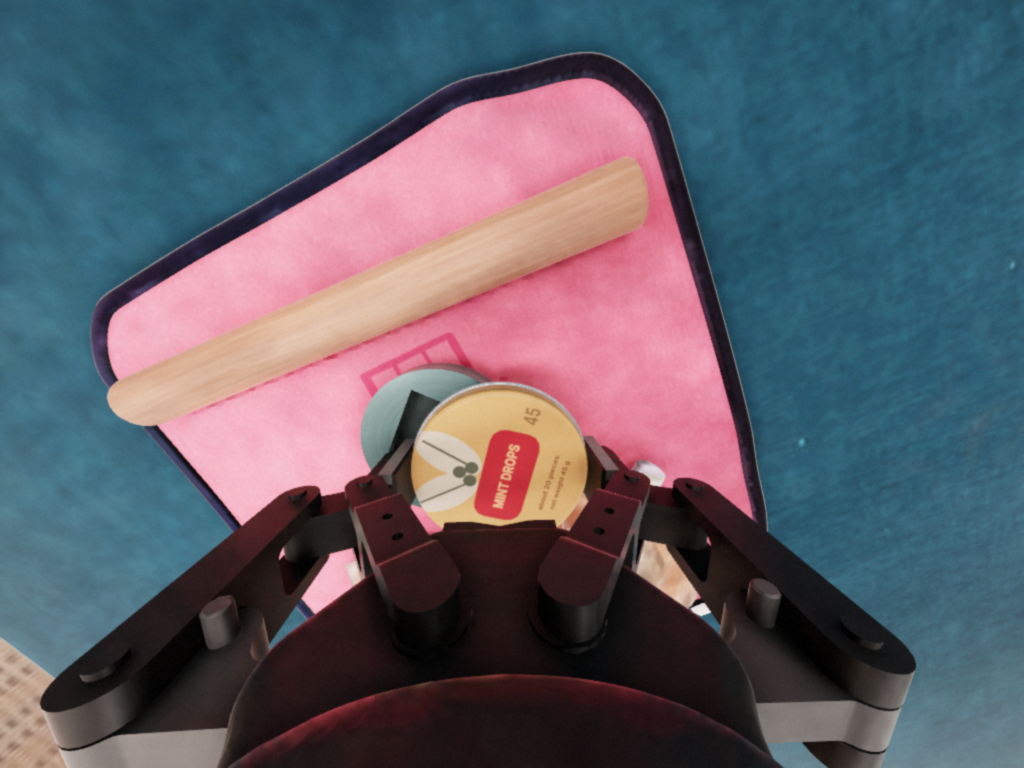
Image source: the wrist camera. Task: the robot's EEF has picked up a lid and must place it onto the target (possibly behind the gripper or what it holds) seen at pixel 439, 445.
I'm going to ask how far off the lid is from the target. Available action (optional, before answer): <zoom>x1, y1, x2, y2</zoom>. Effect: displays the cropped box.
<zoom>220, 140, 770, 690</zoom>
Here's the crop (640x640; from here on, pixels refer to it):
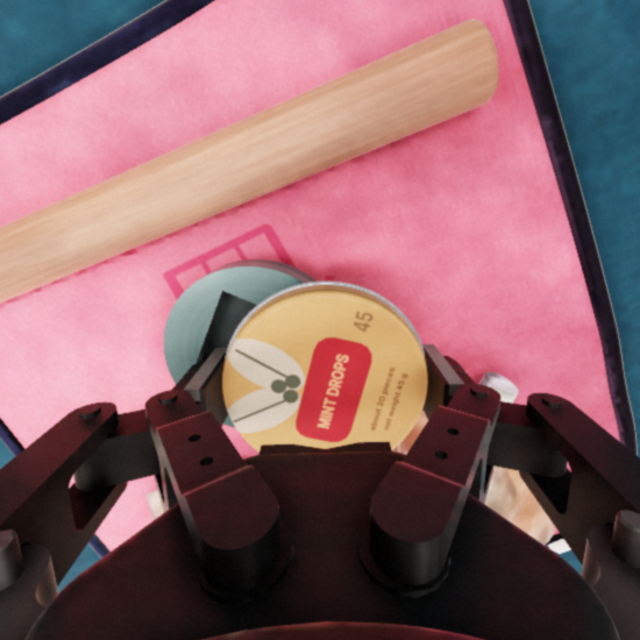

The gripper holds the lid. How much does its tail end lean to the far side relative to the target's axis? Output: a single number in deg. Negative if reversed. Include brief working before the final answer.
If it were straight, the lid would be seen about 32° from end-on
It's seen about 30° from end-on
Its tail end leans 32 - 30 = 2° to the near side, so its leading end points to the far side
Answer: -2

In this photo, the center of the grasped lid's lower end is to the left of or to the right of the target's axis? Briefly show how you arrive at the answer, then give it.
Leading end at (326, 377), target at (254, 355)
Gap along the axis ≈ 7.0 mm
Pushed straight on, it lands at (327, 368)
Its miss has a component of 72.9 px right
Scale that way ≈ 2.48 px/mm
Offset = 72.9 / 2.48 = 29.4 mm
Answer: right

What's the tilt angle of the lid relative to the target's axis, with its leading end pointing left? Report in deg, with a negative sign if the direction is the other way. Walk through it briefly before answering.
Leading end at (326, 377)
10 mm back along its center line: (326, 392)
If it were straight, that would be at (324, 392)
The difference has a component of 1.3 px right
At about 2.76 px/mm, that's 1.3 / 2.76 = 0.5 mm
Its tail end leans asin(0.5 / 10) = 3° that way, so its leading end points left
Answer: 3

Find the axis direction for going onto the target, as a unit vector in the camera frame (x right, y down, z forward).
[0.02, -0.29, 0.96]

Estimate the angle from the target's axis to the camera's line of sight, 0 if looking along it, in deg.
31 degrees

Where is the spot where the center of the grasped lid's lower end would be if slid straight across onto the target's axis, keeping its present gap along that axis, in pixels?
(250, 363)
